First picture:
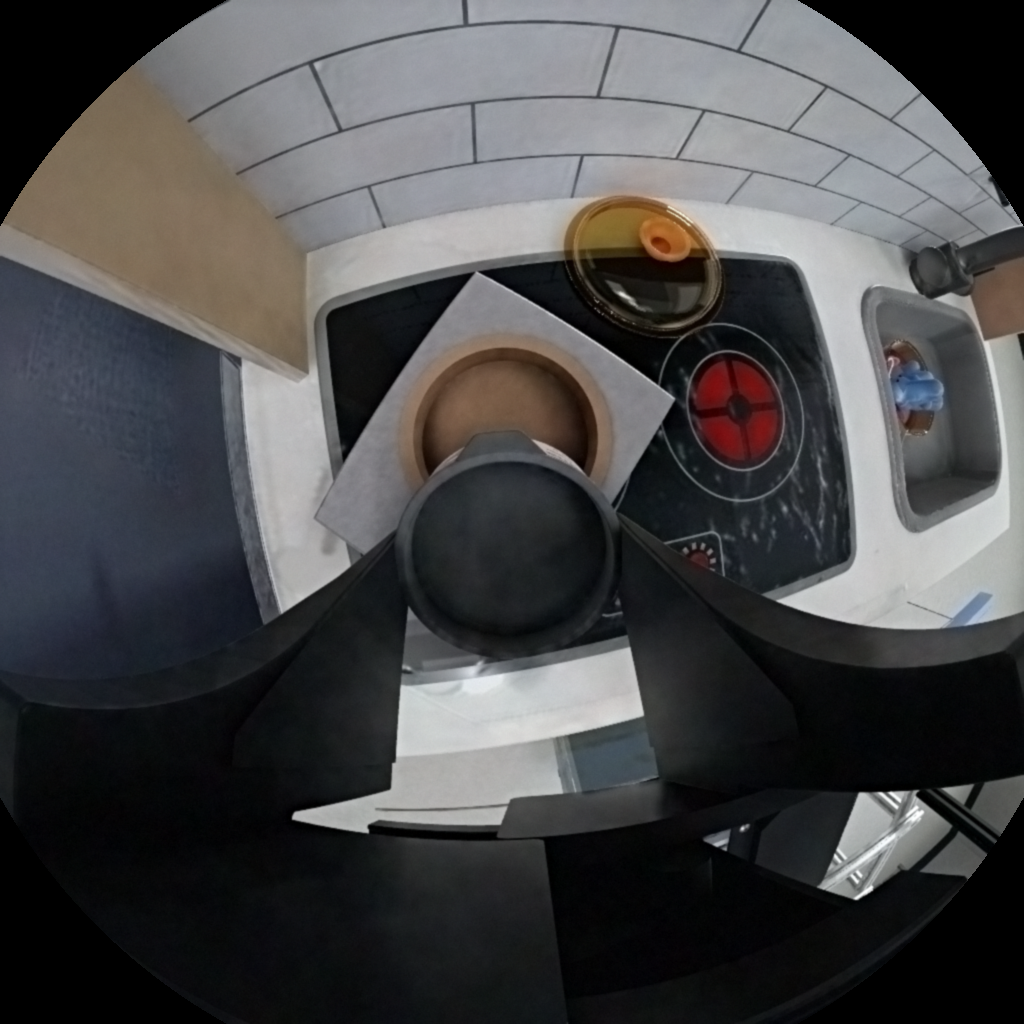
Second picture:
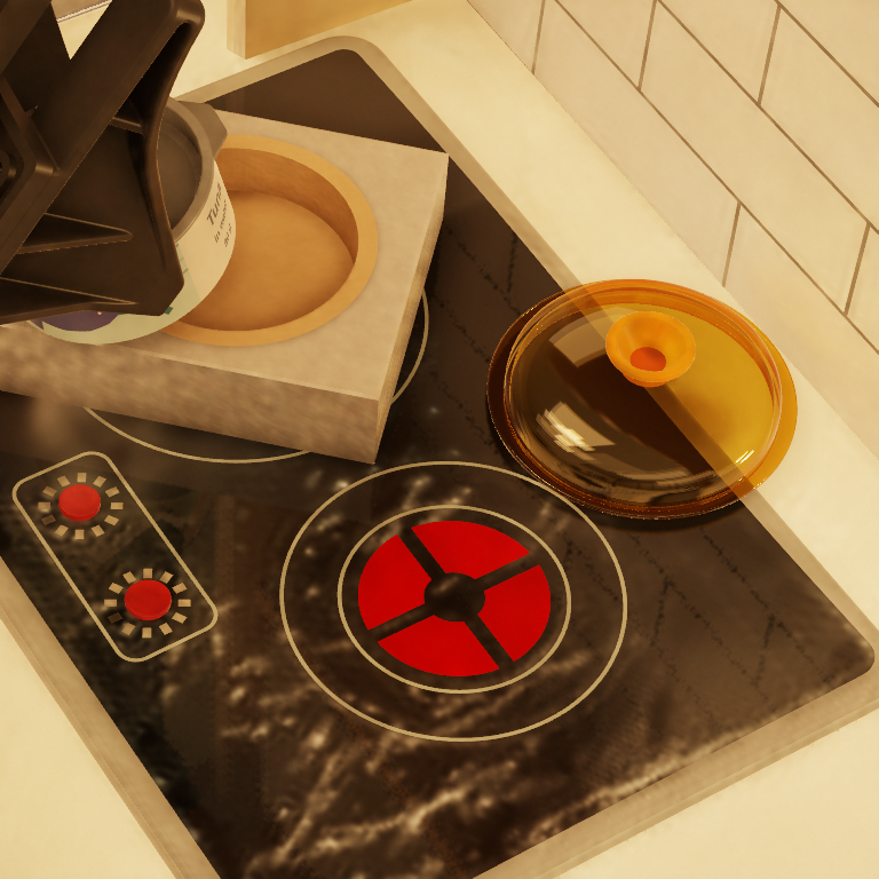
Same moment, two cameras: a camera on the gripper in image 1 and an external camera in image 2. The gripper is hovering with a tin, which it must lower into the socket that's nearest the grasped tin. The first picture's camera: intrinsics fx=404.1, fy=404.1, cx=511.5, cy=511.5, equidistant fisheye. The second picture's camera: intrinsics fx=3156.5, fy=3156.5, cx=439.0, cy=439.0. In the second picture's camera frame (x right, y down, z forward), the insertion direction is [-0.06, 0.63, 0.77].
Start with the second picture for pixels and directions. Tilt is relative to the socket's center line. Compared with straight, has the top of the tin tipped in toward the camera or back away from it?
It has tipped 4 degrees in toward the camera.
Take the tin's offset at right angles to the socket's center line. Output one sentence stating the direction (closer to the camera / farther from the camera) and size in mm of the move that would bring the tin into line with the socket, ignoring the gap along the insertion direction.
Move it 11 mm farther from the camera.
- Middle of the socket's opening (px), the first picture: (505, 436)
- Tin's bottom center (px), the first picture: (508, 530)
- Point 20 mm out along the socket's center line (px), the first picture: (506, 429)
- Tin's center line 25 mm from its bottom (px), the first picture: (509, 562)
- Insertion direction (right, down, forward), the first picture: [-0.02, -0.07, 1.00]
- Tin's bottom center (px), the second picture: (117, 246)
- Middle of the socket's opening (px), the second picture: (234, 237)
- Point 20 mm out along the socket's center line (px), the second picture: (234, 186)
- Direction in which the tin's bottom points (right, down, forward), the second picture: [0.17, 0.56, 0.81]
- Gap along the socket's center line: 9 mm
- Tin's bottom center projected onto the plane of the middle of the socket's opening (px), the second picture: (118, 268)
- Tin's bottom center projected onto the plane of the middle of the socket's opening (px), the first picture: (508, 528)
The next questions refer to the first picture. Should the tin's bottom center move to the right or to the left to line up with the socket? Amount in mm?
Left, 1 mm
